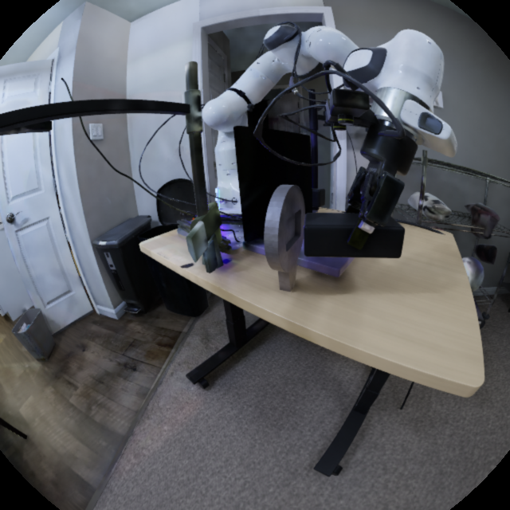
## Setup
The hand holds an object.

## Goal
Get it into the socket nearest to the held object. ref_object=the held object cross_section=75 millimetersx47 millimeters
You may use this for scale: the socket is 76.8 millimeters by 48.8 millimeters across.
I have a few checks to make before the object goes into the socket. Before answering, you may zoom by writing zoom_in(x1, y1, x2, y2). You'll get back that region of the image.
zoom_in(250, 120, 430, 300)
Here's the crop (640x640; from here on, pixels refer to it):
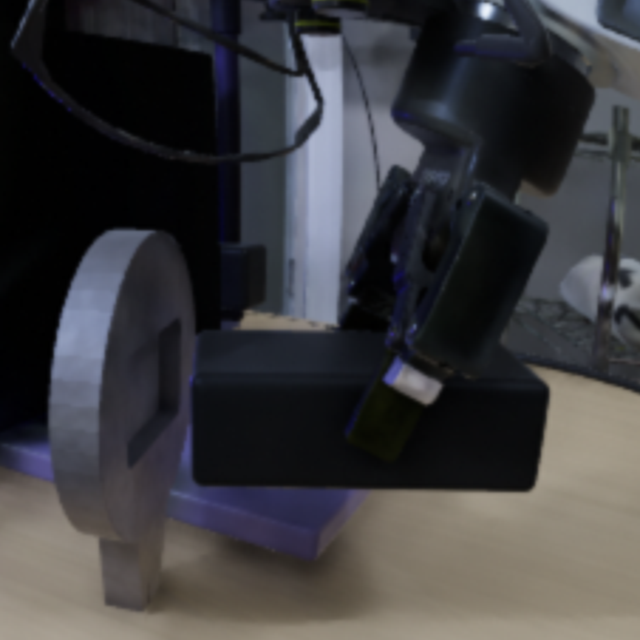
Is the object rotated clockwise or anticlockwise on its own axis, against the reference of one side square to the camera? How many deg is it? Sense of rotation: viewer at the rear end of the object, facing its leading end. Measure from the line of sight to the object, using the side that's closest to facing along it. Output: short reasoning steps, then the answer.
Across its leading end, its midline runs from (193,352) to (194,450)
Square to the camera, that would run from (193,350) to (193,454)
So it's rolled about 19° anticlockwise
=> 19 degrees anticlockwise
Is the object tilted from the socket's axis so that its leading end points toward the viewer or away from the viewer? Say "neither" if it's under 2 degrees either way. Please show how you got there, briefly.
If it were straight, the object would be seen about 76° from end-on
It's seen about 88° from end-on
Its rear end leans 88 - 76 = 12° away from the viewer, so its leading end points toward the viewer
=> toward
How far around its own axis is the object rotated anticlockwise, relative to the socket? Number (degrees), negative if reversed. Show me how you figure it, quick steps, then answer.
Across its leading end, its midline runs from (193,352) to (194,450)
Matched to the socket, that would run from (193,352) to (194,450)
So it's rolled about 0°
=> 0
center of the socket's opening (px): (156,388)
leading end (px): (194,402)
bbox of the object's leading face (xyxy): [189, 331, 197, 485]
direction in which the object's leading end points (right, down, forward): [-0.96, -0.02, 0.26]
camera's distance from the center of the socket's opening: 34.9 cm
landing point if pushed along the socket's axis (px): (152,397)
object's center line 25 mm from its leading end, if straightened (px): (251,409)
